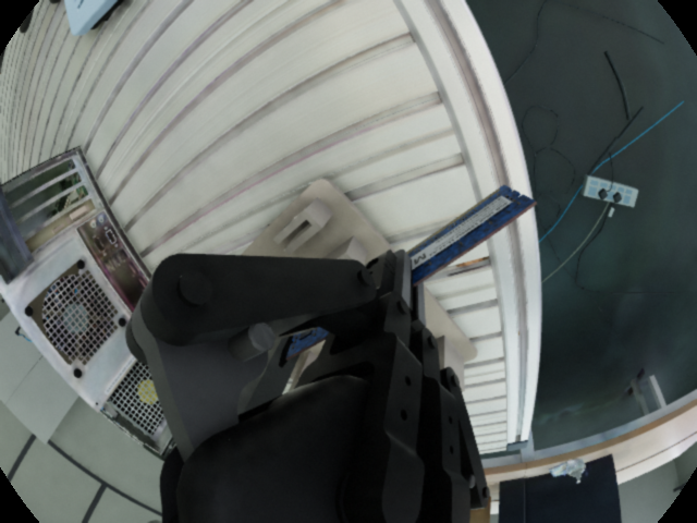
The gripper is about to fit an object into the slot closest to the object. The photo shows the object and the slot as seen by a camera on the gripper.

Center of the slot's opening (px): (290, 345)
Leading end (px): (293, 339)
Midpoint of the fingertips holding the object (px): (393, 278)
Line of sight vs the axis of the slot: 40 degrees
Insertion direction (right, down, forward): [-0.71, 0.47, 0.52]
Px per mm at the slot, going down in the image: 1.6
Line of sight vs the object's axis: 52 degrees
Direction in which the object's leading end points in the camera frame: [-0.77, 0.54, 0.34]
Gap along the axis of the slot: 19.9 mm
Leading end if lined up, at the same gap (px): (310, 336)
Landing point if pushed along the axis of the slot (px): (273, 349)

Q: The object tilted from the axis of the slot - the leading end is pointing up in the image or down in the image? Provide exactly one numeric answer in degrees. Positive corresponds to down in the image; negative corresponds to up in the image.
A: 4

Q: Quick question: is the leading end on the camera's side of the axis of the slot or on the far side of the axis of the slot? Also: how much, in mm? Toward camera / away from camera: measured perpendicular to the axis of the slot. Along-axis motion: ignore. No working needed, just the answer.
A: 12.8 mm to the camera's side

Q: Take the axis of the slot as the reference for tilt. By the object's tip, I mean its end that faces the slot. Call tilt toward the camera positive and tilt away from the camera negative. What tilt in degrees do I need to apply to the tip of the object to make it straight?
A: -11°

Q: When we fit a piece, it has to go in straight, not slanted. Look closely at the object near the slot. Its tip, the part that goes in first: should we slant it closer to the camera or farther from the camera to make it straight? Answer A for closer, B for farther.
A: B
